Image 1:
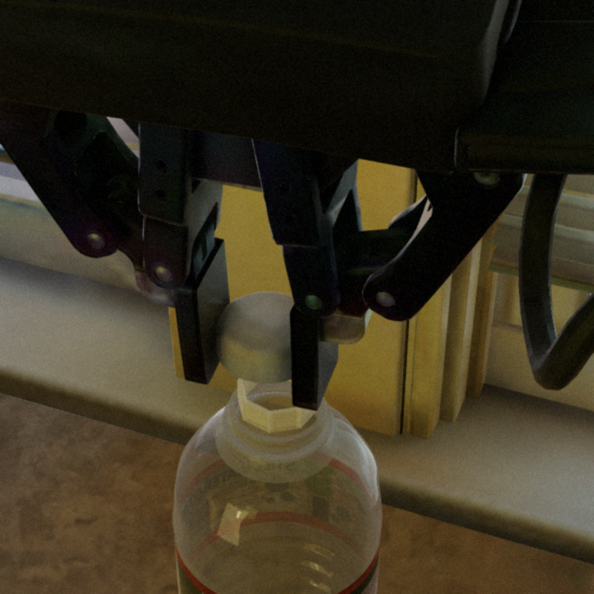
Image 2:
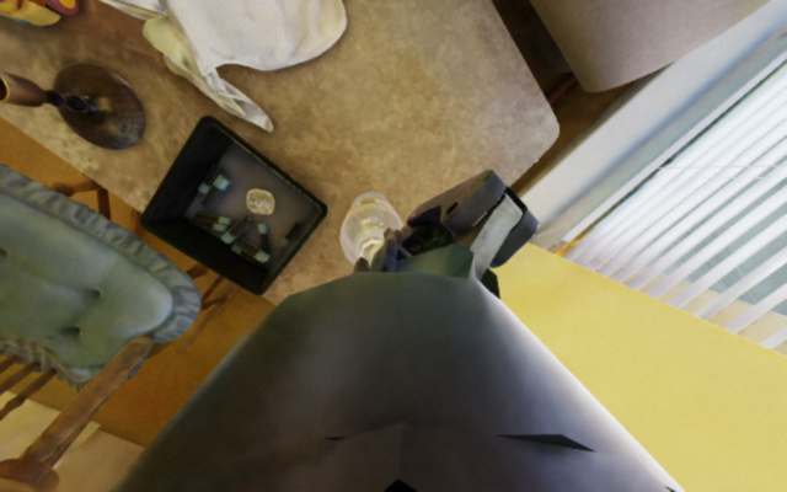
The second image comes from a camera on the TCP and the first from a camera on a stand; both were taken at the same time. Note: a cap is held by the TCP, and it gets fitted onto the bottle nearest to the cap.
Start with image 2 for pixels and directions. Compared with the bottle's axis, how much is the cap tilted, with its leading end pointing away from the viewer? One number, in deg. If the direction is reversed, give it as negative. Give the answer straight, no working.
0
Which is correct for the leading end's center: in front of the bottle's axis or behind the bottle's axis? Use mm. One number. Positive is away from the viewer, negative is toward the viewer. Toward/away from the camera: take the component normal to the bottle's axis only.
1.8
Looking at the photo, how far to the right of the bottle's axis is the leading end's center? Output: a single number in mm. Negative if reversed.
8.9
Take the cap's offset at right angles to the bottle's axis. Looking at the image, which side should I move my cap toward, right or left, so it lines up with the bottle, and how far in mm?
Left, 8.9 mm
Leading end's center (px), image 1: [267, 349]
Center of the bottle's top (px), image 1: [277, 385]
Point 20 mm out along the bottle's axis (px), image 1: [277, 332]
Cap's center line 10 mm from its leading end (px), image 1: [266, 322]
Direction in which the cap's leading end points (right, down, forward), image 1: [-0.01, 0.77, 0.64]
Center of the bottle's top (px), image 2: [374, 255]
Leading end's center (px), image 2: [386, 258]
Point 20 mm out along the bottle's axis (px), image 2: [375, 265]
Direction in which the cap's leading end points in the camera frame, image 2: [-0.11, -0.33, 0.94]
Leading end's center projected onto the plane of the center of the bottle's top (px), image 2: [386, 255]
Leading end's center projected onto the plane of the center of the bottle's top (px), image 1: [267, 364]
